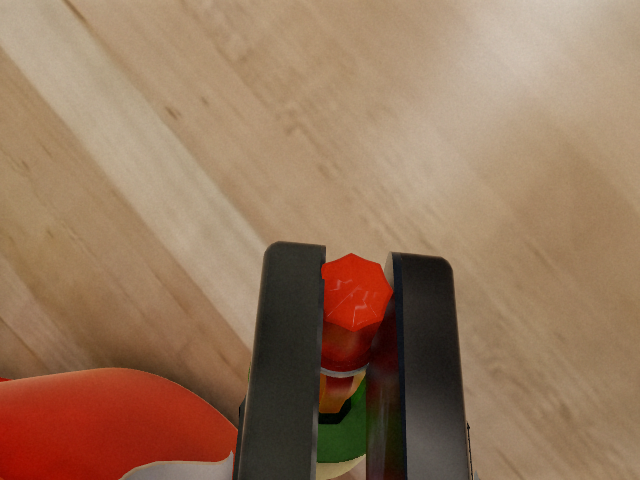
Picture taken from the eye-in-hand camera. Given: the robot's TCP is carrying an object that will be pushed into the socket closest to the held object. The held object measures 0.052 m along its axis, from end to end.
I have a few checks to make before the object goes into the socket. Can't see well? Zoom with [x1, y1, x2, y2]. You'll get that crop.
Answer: [210, 250, 420, 460]
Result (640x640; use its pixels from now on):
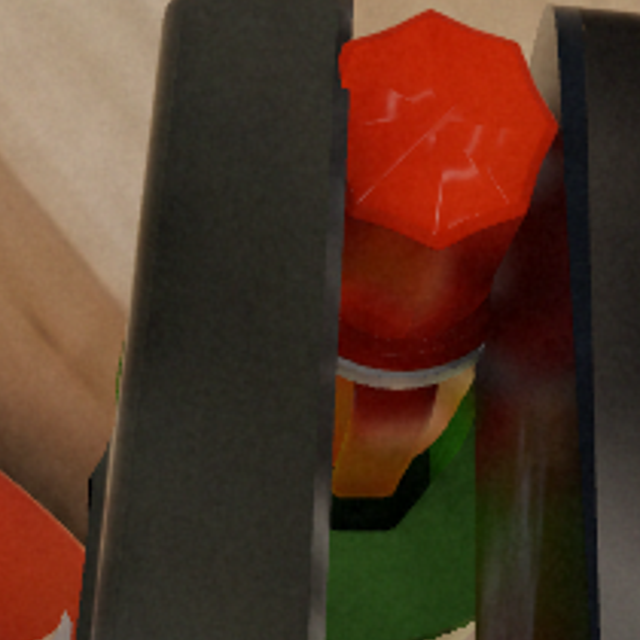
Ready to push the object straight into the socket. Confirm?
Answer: Yes. It's lined up and straight, so push it straight in.
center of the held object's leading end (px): (361, 382)
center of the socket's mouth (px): (359, 396)
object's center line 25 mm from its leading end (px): (388, 296)
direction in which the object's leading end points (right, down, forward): [-0.04, 0.33, 0.94]
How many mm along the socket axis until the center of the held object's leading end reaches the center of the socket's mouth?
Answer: Unclear when looking along the axis: probably 0 to 14 mm. A side view would settle it.
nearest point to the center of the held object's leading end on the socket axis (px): (362, 386)
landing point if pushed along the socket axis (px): (357, 392)
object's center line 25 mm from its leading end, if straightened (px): (393, 279)
